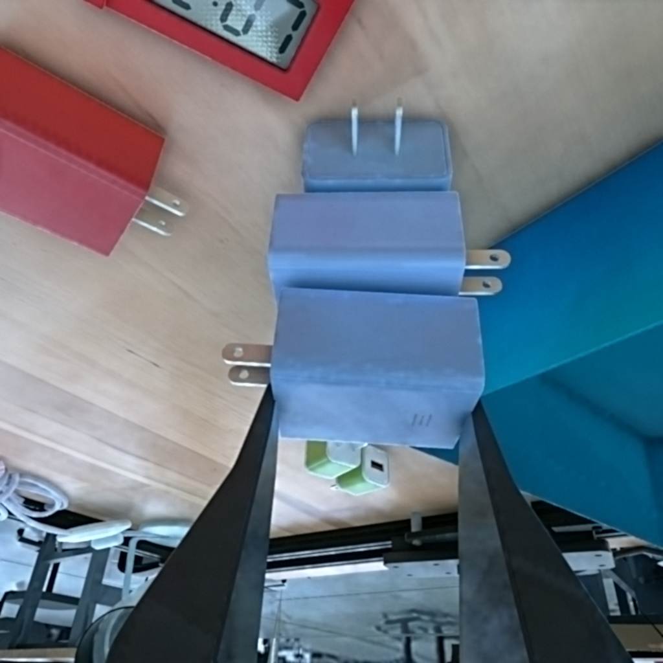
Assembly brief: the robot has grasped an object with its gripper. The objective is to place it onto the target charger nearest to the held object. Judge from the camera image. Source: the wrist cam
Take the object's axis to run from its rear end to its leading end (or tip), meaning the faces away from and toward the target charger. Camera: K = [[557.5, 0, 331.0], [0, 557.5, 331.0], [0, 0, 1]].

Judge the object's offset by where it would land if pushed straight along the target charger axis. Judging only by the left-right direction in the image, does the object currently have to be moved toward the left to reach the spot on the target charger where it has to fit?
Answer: Yes
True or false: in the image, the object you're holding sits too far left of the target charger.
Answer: False
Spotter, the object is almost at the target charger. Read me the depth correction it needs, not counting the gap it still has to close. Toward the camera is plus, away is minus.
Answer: +7 mm
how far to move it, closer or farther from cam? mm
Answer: closer, 7 mm
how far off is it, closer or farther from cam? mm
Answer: farther, 7 mm
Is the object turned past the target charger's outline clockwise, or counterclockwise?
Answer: clockwise
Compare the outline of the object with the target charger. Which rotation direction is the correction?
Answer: Counterclockwise
